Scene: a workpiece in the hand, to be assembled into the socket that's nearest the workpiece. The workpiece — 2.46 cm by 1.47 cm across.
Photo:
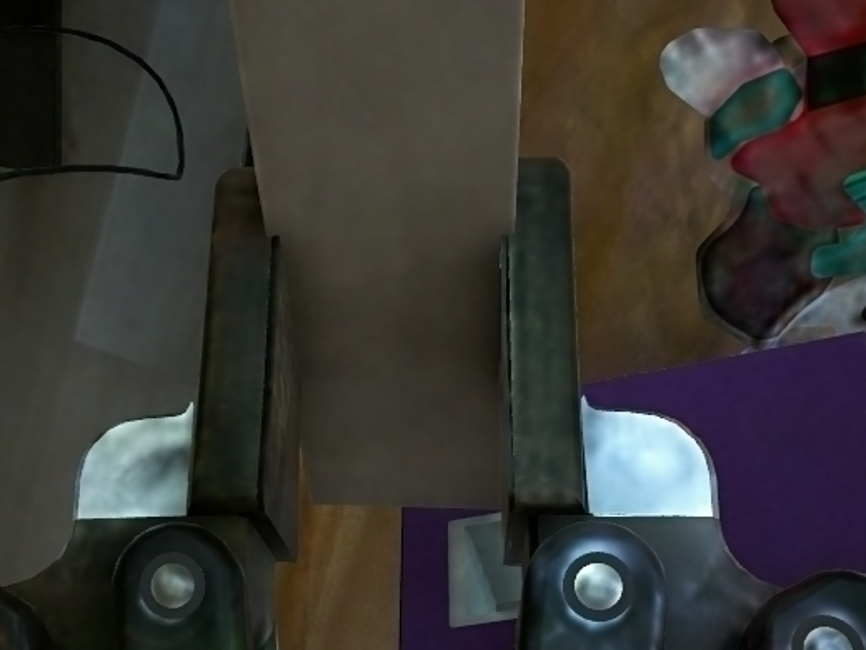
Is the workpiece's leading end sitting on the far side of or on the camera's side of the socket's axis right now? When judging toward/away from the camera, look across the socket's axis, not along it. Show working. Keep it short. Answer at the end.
Leading end at (408, 461), socket at (555, 555)
Gap along the axis ≈ 21.4 mm
Pushed straight in, it lands at (450, 559)
Its miss has a component of 33.0 px away from the camera
Scale that way ≈ 5.63 px/mm
Offset = 33.0 / 5.63 = 5.9 mm
Final answer: far side

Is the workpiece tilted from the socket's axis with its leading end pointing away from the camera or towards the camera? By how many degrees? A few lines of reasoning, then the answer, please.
If it were straight, the workpiece would be seen about 45° from end-on
It's seen about 36° from end-on
Its rear end leans 45 - 36 = 9° towards the camera, so its leading end points away from the camera
Final answer: 9 degrees away

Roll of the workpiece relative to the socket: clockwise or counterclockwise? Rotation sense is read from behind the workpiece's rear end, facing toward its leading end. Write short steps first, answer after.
Across its leading end, its midline runs from (314, 459) to (503, 463)
Matched to the socket, that would run from (314, 463) to (502, 459)
So it's rolled about 3° clockwise
Final answer: clockwise

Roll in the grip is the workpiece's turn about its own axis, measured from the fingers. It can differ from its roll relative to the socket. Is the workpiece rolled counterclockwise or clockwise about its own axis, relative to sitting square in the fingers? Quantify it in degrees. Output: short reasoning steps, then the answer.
Across its leading end, its midline runs from (314, 459) to (503, 463)
Square in the fingers, that would run from (314, 461) to (503, 461)
So it's rolled about 2° clockwise
Final answer: 2 degrees clockwise

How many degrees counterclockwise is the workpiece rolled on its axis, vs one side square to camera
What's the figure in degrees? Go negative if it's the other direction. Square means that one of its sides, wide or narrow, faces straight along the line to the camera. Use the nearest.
-5

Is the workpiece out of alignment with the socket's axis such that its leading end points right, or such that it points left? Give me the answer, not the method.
left

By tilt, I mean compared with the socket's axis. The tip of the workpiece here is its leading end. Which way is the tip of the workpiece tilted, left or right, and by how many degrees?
Left, 12 degrees

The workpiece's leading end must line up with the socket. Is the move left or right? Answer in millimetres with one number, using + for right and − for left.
+13.9

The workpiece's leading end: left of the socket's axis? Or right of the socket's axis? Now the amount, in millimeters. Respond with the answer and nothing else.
13.9 mm left
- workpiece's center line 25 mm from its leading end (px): (401, 332)
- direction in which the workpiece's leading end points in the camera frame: [0.07, 0.63, 0.77]
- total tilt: 16 degrees
